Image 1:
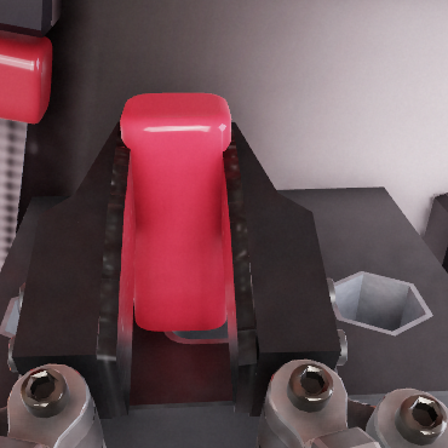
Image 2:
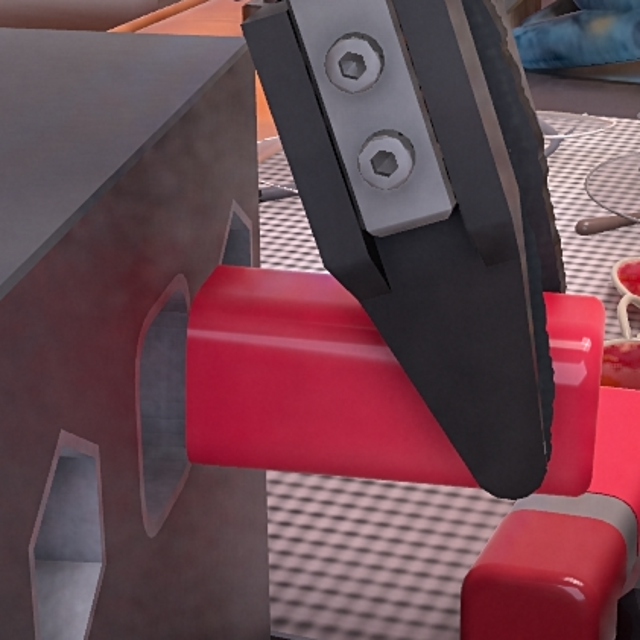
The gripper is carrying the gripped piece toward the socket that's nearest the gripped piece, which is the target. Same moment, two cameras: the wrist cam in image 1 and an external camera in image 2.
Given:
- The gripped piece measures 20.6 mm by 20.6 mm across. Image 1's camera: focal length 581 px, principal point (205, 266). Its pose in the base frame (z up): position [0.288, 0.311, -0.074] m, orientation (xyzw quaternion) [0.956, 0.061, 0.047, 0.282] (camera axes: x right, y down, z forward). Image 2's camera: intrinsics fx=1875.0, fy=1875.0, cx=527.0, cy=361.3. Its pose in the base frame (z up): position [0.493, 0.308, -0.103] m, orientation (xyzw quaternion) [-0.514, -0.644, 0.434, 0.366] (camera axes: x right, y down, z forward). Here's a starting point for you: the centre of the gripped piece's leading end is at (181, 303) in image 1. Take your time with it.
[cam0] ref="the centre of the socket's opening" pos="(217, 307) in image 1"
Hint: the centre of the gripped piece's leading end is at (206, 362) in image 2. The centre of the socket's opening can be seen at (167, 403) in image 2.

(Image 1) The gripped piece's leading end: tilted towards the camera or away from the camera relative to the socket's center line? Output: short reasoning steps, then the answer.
If it were straight, the gripped piece would be seen about 53° from end-on
It's seen about 56° from end-on
Its back end leans 56 - 53 = 3° away from the camera, so its leading end points towards the camera
Final answer: towards
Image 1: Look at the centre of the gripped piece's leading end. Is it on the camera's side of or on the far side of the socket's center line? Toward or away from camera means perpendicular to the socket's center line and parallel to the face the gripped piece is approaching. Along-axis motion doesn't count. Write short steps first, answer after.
Image 1: leading end at (181, 303), socket at (217, 307)
Image 2: leading end at (206, 362), socket at (167, 403)
Let g be the gap along the axis, d the offset away from image 1's camera, and s the offset to the right in image 1
s ≈ -8.4 mm
In image 1 it looks 0.6 mm out along the axis: 0.8 g + 0.6 d + 0.02 s = 0.6
In image 2 it looks -4.9 mm across the axis (down is positive): 0.94 d + 0.35 s = -4.9
Solving: g = 2.5 mm, d = -2.1 mm
Final answer: camera's side
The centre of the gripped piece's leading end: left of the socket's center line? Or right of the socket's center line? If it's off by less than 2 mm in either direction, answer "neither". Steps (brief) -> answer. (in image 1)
Leading end at (181, 303), socket at (217, 307)
Gap along the axis ≈ 2.7 mm
Pushed straight in, it lands at (181, 313)
Its miss has a component of 35.9 px left
Scale that way ≈ 4.25 px/mm
Offset = 35.9 / 4.25 = 8.4 mm
Final answer: left
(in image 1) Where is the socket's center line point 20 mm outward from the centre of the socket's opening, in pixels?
(218, 233)
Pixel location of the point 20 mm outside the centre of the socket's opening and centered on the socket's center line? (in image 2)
(343, 411)
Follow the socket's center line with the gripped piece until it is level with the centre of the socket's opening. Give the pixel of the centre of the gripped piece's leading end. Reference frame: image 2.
(183, 361)
